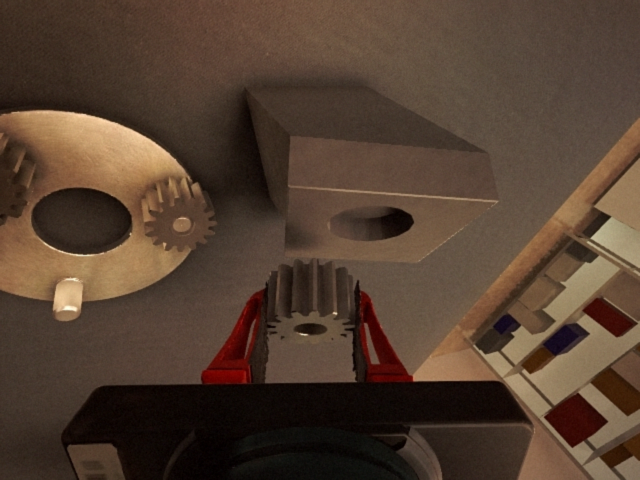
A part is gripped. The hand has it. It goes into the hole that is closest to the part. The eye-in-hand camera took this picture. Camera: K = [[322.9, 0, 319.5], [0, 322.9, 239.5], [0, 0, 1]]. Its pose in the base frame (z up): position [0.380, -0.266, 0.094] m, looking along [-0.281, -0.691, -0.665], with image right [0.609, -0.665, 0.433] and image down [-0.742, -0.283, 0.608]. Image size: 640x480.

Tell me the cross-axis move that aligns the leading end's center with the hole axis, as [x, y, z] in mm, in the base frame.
[18.5, -21.2, 13.6]

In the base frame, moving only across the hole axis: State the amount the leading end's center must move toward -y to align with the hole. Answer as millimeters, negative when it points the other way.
21.2

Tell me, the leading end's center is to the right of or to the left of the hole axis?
left

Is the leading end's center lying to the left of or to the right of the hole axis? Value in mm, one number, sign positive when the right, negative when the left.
-31.2

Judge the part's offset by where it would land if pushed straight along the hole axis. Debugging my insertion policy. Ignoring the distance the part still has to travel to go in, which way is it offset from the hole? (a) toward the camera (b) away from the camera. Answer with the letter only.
a

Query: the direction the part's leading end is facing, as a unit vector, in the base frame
[0.43, -0.17, -0.89]

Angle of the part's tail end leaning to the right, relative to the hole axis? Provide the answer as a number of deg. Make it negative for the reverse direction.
2

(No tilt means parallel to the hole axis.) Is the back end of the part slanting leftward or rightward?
It slants rightward.

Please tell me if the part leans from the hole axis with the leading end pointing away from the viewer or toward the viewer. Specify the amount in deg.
away, 14 degrees

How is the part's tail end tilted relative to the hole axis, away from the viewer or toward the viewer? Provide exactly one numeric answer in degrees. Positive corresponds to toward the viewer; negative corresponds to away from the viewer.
14
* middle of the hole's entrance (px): (369, 225)
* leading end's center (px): (310, 280)
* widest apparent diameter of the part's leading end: 84 px
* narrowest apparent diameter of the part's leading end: 41 px
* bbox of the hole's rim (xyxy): [327, 205, 413, 241]
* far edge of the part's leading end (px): (314, 298)
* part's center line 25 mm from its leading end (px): (310, 328)
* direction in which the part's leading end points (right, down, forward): [-0.01, -0.81, 0.58]
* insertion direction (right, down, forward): [0.01, -0.93, 0.37]
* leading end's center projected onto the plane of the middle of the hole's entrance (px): (312, 224)
